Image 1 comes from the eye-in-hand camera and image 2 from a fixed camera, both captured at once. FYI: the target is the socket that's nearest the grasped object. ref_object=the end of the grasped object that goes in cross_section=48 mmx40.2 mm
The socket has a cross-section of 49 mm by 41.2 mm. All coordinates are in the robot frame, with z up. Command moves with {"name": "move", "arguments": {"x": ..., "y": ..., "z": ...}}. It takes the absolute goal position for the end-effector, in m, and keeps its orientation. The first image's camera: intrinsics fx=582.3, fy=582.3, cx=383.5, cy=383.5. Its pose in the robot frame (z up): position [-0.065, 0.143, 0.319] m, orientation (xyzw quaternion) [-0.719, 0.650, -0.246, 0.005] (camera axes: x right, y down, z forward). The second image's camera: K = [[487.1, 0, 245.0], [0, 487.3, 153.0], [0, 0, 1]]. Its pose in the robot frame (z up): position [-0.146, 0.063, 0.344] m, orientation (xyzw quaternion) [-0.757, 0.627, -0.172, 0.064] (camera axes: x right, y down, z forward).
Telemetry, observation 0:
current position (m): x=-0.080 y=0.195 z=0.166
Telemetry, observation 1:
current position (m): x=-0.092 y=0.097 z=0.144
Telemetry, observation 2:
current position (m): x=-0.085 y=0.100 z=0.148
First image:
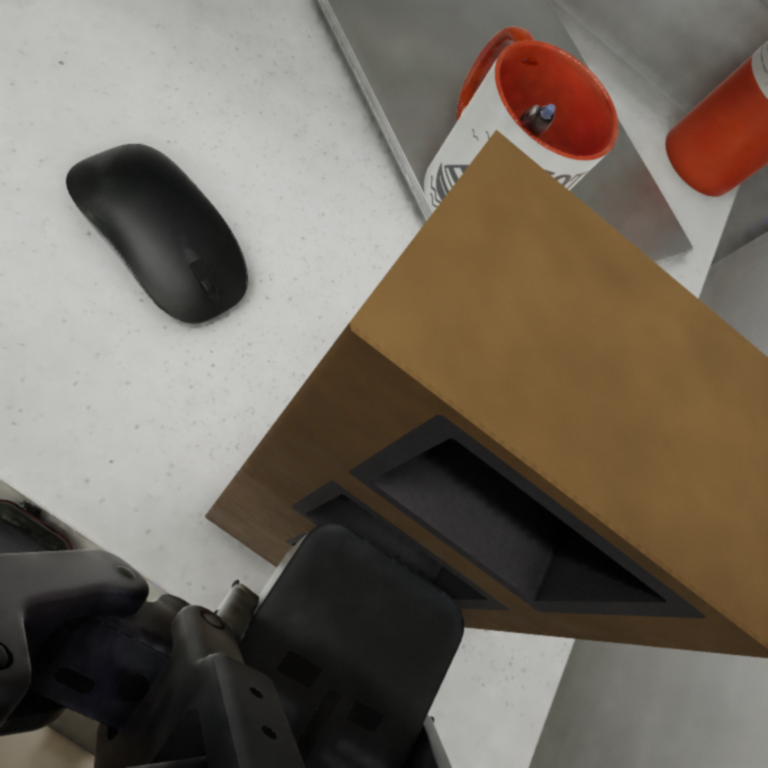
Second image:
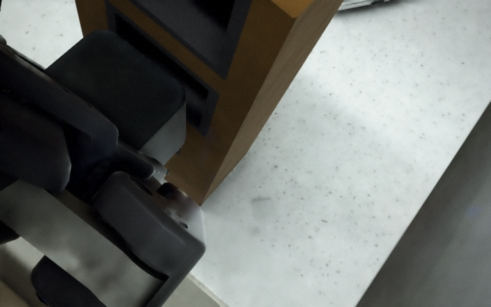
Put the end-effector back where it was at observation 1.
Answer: {"name": "move", "arguments": {"x": -0.092, "y": 0.097, "z": 0.144}}
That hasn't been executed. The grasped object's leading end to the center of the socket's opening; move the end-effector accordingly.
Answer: {"name": "move", "arguments": {"x": -0.081, "y": 0.097, "z": 0.148}}
